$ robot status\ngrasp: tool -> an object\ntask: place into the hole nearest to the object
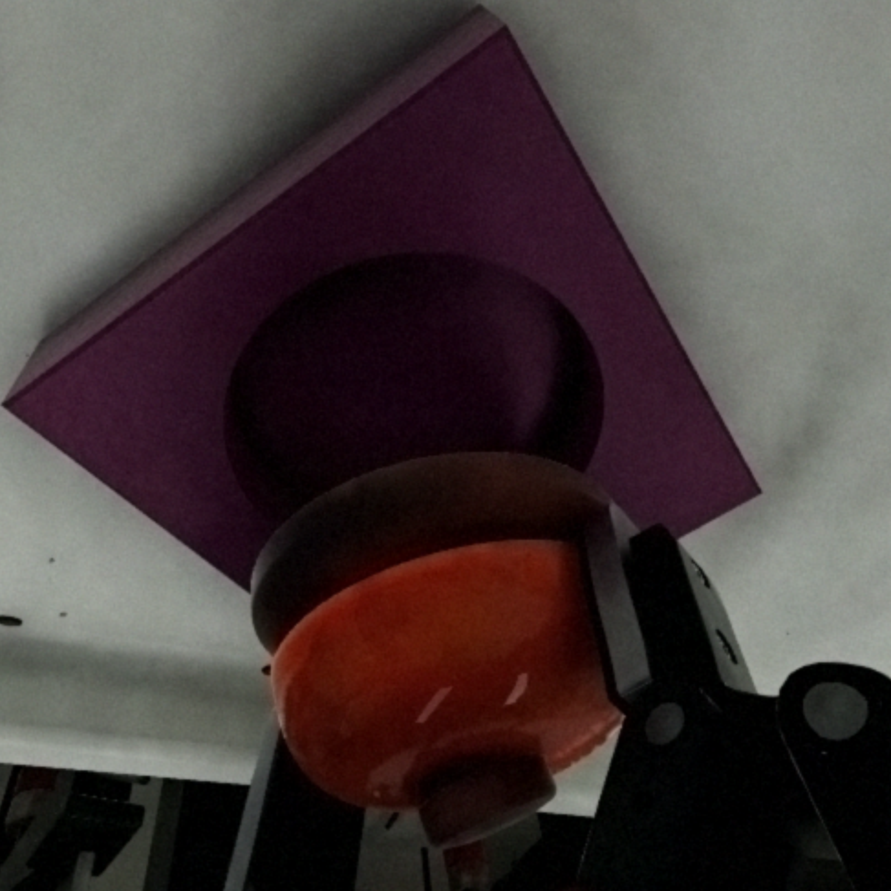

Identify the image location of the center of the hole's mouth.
(420, 432)

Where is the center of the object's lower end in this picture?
(442, 574)

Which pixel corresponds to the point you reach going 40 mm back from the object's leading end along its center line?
(485, 784)

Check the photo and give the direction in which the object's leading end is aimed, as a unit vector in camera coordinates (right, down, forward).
[-0.19, -0.74, 0.65]

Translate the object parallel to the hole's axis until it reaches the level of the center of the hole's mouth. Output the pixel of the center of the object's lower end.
(431, 510)

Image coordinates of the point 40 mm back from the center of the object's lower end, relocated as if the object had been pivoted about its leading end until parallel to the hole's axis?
(474, 760)

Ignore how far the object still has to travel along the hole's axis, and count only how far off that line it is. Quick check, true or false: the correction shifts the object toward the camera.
True

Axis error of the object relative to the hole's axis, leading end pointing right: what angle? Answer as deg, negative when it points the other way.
-1

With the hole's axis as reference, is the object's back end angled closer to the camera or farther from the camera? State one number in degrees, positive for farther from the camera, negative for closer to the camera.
13

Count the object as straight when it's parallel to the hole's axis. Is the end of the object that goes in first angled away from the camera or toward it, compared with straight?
toward
